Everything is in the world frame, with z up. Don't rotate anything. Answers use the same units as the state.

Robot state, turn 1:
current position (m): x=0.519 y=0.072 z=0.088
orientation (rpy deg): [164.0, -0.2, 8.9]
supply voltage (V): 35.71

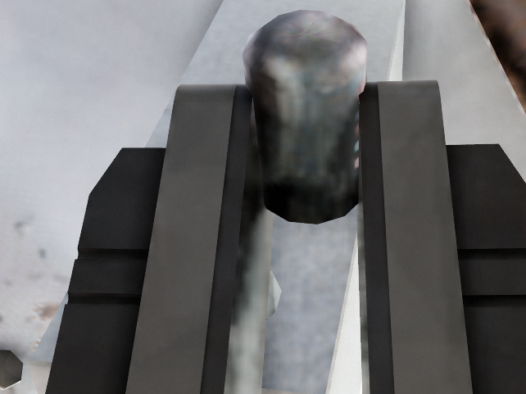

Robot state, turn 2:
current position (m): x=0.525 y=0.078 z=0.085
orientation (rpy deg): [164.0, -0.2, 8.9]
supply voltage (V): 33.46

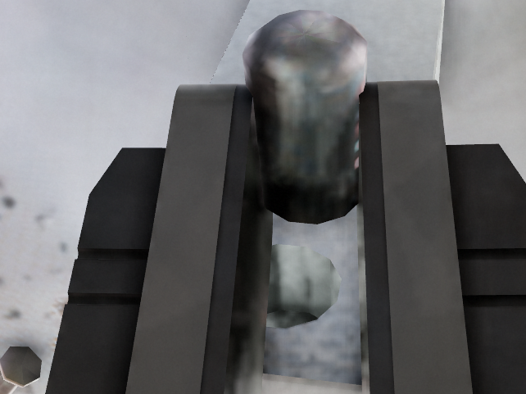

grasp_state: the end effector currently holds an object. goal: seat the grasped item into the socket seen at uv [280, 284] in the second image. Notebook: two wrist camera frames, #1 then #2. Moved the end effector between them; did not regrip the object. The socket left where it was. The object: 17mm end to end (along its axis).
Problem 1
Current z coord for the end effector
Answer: 0.085
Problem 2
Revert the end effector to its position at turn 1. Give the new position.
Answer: x=0.519 y=0.072 z=0.088
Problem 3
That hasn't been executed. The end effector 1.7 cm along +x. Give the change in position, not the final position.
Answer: x=0.017 y=0.000 z=0.000
